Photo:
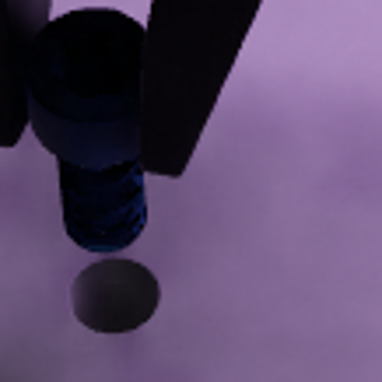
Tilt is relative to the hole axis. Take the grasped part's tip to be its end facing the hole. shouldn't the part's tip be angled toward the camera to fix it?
yes
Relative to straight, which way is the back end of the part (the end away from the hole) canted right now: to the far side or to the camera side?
Camera side
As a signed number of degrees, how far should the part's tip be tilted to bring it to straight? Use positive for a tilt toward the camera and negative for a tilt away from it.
+5°
